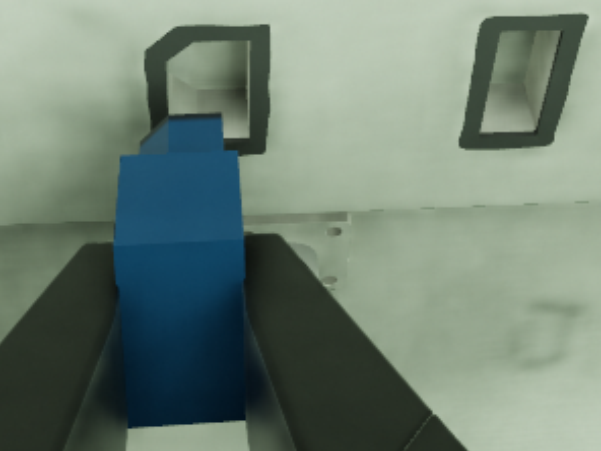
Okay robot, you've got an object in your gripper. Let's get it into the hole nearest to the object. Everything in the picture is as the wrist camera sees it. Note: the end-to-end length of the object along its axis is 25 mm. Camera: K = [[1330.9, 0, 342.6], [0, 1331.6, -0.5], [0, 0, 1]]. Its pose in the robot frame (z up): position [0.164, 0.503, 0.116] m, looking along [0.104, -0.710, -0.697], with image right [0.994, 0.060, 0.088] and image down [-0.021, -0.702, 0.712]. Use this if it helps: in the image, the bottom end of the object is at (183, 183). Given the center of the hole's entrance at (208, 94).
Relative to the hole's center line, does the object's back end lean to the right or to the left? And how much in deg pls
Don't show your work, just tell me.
0°

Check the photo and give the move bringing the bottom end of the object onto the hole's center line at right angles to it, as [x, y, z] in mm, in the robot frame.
[3.0, -0.3, 0.0]

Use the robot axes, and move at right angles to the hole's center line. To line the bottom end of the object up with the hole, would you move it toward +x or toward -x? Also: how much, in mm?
+x, 3.0 mm

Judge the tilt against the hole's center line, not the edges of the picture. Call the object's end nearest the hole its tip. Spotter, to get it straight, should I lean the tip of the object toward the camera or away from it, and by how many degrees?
Toward the camera, 20°

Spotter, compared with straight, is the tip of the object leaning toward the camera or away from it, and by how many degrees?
Away from the camera, 20°

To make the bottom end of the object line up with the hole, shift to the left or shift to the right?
right

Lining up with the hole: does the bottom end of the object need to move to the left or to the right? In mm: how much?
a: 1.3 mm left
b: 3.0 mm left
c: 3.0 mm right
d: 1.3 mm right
c

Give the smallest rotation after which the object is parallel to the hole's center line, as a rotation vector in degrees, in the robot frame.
[20, 0, 0]

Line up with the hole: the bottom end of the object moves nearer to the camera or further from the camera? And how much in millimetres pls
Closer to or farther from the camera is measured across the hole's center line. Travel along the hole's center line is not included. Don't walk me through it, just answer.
further, 0.3 mm

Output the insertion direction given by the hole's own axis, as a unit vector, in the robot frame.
[0.00, 0.00, -1.00]

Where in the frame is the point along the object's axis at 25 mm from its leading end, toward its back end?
(183, 334)

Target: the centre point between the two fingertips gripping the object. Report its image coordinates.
(194, 261)

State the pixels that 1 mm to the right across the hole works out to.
8.7

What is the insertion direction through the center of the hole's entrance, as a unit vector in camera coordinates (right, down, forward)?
[-0.09, -0.71, 0.70]

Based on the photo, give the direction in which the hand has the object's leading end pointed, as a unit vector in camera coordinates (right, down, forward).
[-0.11, -0.43, 0.90]

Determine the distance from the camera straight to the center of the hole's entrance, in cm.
15.5 cm

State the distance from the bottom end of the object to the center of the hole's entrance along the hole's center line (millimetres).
12.9 mm

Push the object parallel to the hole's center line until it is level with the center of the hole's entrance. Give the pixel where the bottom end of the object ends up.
(182, 93)

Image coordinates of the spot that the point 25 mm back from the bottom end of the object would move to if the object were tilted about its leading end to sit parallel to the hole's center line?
(184, 395)
